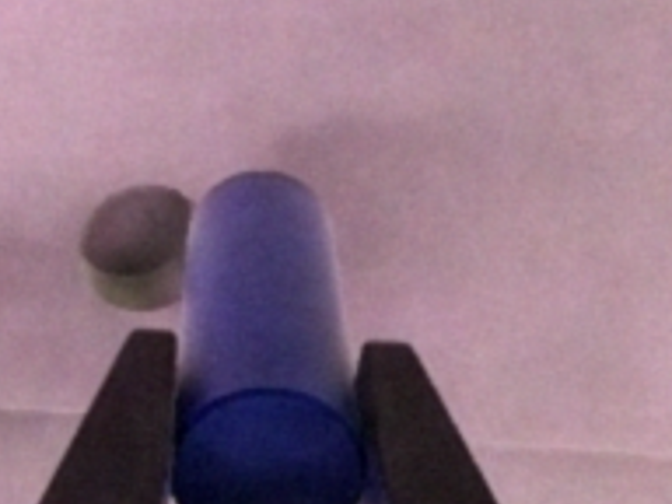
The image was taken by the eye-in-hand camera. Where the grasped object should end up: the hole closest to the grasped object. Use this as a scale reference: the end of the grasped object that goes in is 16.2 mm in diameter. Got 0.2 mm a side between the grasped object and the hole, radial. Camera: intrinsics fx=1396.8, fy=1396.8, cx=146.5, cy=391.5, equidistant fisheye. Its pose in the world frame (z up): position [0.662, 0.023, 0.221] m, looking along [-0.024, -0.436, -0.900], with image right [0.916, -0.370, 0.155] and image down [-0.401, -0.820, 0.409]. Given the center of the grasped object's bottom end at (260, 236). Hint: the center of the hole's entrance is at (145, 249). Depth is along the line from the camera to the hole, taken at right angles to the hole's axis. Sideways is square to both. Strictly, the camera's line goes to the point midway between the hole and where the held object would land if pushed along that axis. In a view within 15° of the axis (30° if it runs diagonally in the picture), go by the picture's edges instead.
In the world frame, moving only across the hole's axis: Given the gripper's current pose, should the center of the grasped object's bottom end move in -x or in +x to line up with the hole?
-x
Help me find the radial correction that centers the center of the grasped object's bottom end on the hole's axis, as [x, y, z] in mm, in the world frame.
[-12.1, -3.4, 0.0]
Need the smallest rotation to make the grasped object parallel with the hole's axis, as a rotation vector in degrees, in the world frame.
[0, 14, 0]
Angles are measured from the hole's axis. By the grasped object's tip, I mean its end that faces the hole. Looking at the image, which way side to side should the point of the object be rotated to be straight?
Left
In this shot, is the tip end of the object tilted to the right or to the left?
It's tilted to the right.
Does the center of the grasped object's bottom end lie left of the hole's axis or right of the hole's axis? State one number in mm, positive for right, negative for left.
13
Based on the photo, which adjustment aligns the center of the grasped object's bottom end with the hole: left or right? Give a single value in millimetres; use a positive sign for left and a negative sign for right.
13
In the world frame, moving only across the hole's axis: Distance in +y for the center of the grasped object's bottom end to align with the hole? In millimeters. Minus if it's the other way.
-3
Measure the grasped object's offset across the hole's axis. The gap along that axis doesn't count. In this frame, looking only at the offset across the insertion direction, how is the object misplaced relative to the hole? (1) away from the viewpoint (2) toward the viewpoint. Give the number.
2
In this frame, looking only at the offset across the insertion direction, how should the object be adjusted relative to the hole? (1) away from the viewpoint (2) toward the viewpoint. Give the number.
1
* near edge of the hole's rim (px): (111, 195)
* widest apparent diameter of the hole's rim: 133 px
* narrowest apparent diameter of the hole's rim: 123 px
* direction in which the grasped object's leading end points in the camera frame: [0.07, -0.49, 0.87]
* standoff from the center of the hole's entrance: 20 mm
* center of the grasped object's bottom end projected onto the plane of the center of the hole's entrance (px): (224, 187)
